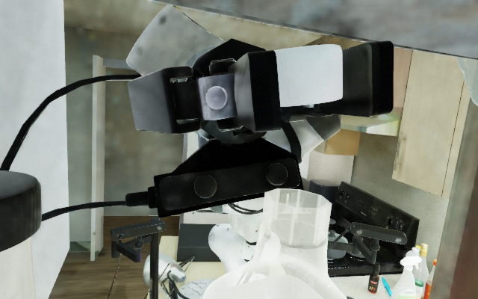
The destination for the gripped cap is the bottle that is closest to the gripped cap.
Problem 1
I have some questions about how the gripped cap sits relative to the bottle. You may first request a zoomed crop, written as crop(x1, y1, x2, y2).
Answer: crop(170, 19, 450, 299)
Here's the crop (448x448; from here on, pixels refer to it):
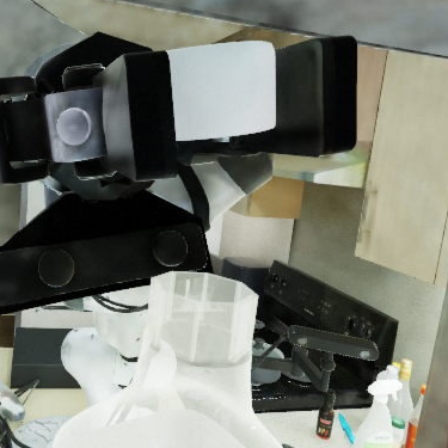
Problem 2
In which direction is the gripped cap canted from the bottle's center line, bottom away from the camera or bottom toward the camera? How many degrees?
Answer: Away, 8°
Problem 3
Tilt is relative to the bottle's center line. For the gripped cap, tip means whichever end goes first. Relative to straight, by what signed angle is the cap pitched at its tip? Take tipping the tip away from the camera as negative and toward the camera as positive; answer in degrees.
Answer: -8°
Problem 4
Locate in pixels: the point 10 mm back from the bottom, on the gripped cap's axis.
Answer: x=200, y=85
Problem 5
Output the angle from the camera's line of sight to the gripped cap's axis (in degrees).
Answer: 85°
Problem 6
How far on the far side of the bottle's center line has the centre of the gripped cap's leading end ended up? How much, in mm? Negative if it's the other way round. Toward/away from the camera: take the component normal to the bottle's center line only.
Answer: -2.6
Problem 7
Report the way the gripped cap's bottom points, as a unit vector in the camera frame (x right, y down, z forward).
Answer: [0.11, 0.96, 0.24]
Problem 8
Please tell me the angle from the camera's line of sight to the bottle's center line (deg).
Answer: 73°
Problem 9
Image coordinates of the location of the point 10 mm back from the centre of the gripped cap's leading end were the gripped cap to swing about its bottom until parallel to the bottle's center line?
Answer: x=208, y=85
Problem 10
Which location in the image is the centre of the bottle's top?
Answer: x=203, y=286
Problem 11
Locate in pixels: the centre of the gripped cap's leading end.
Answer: x=203, y=131
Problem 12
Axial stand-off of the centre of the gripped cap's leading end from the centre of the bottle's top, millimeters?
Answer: 35.9 mm
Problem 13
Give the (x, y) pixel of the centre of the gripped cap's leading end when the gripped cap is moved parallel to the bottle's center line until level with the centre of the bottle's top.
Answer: x=185, y=287
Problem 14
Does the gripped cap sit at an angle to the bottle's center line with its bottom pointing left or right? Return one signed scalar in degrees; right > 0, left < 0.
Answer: 9
